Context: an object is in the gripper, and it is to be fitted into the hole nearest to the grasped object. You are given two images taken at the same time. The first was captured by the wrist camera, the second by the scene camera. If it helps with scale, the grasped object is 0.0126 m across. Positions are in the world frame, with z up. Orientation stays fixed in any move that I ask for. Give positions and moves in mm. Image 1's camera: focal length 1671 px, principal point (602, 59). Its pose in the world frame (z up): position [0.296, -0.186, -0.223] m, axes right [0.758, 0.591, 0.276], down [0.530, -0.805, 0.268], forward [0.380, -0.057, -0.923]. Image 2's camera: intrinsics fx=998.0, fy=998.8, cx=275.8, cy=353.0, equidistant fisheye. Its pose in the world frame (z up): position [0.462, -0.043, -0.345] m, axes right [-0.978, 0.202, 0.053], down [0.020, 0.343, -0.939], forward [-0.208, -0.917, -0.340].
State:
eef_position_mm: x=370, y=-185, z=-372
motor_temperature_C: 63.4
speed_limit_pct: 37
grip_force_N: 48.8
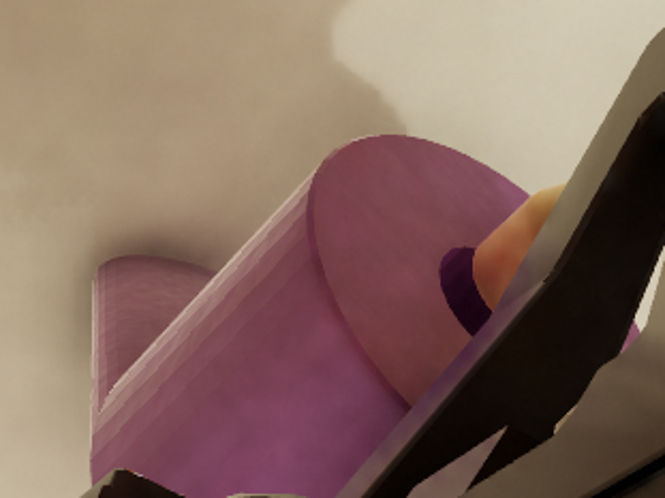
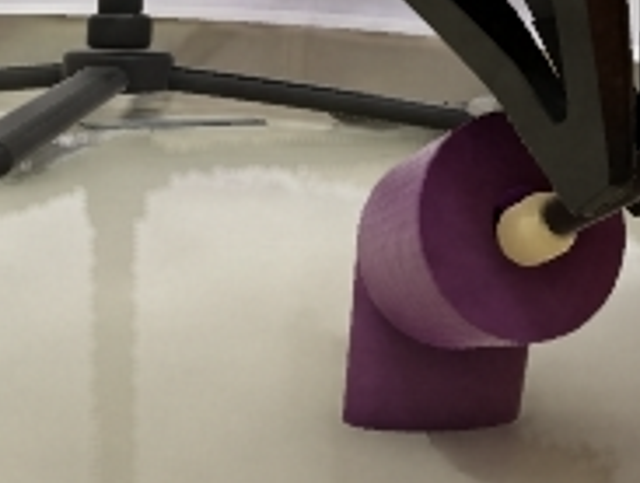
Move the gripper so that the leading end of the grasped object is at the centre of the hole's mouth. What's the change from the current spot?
x=-2, y=-1, z=2
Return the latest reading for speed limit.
37%
